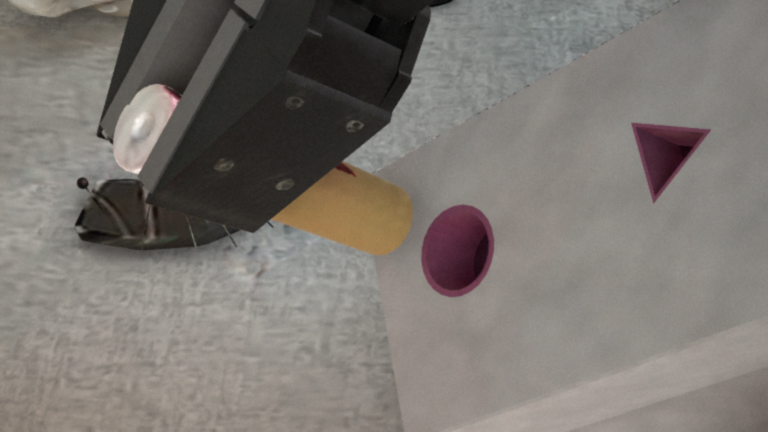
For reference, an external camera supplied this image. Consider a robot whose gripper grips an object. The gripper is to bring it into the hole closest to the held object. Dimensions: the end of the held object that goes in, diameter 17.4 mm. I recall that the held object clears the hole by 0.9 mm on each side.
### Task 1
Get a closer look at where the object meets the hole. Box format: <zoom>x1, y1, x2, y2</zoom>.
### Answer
<zoom>260, 70, 550, 360</zoom>
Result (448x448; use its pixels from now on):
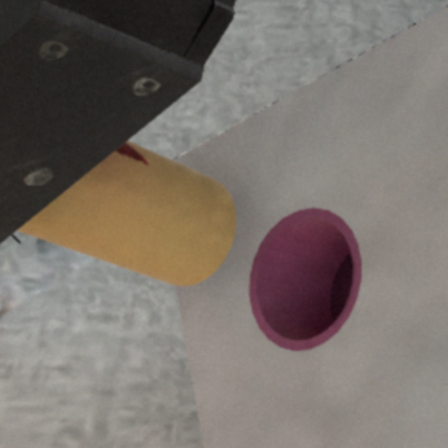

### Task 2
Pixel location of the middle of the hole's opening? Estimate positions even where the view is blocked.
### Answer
(304, 278)

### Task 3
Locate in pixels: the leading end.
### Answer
(193, 231)

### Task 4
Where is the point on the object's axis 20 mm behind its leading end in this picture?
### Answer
(103, 197)

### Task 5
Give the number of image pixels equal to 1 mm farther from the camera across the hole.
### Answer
4.9

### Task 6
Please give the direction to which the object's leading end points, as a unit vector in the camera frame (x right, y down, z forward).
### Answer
[0.64, 0.25, 0.72]

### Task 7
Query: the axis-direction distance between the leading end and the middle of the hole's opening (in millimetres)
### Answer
16.0 mm

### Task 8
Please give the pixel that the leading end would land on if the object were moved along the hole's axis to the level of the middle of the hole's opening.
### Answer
(262, 248)

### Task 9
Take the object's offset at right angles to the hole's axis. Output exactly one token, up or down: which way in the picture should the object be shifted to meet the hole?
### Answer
down

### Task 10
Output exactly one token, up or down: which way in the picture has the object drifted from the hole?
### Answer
up

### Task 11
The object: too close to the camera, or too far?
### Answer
Too far

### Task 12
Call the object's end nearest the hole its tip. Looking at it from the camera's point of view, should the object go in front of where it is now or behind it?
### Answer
front

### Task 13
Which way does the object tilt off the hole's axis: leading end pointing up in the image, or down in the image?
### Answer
down

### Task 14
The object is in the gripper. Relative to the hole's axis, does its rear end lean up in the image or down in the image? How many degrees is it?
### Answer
up, 5°
